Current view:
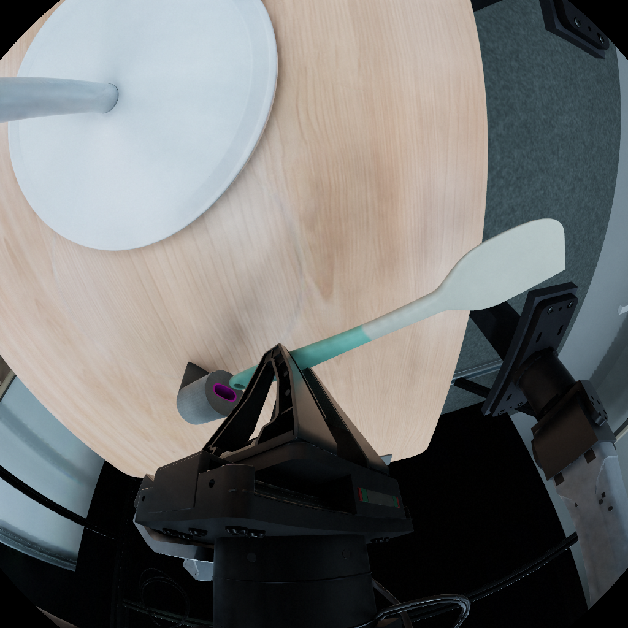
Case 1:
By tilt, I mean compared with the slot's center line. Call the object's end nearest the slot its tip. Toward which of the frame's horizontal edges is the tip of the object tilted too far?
Toward the top edge
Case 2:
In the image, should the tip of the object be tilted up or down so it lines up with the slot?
down
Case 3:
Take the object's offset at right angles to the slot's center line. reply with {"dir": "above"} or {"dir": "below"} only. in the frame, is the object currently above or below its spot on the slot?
{"dir": "above"}
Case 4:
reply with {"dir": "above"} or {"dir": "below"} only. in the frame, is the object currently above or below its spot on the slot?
{"dir": "above"}
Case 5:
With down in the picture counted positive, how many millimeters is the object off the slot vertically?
-3 mm
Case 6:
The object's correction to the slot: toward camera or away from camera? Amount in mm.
Away from camera, 2 mm.
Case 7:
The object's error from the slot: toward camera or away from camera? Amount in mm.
Toward camera, 2 mm.
